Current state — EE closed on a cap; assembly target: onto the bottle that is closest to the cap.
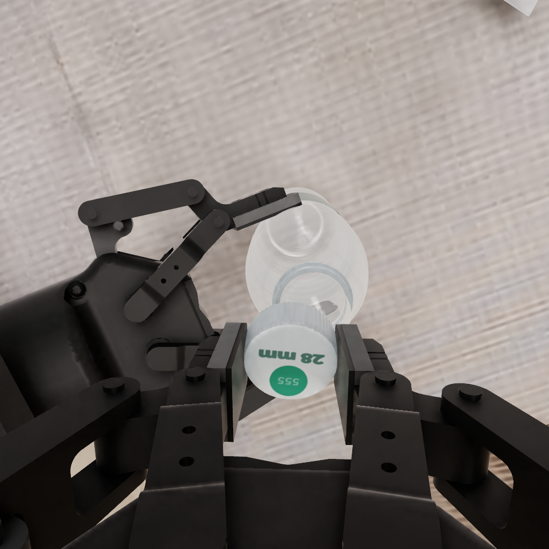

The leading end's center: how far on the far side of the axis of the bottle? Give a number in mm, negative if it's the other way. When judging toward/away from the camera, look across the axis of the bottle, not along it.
4
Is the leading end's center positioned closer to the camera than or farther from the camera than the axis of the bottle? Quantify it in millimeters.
Farther, 4 mm
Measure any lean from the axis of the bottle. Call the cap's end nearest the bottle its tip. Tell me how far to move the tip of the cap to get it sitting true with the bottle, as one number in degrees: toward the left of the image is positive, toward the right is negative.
2.7°
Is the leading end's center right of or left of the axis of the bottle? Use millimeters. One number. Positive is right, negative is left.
-10
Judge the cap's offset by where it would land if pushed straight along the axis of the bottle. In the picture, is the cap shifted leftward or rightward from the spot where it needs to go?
It's shifted leftward.
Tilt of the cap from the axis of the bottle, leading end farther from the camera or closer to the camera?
Closer
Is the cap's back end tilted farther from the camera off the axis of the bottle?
Yes
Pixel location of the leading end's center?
(290, 340)
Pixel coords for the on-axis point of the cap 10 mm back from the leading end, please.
(290, 357)
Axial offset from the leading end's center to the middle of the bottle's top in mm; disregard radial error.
11 mm
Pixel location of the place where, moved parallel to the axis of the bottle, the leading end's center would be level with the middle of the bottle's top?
(290, 329)
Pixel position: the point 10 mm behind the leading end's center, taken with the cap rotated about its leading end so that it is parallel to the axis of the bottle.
(291, 351)
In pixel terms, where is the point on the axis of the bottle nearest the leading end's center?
(317, 325)
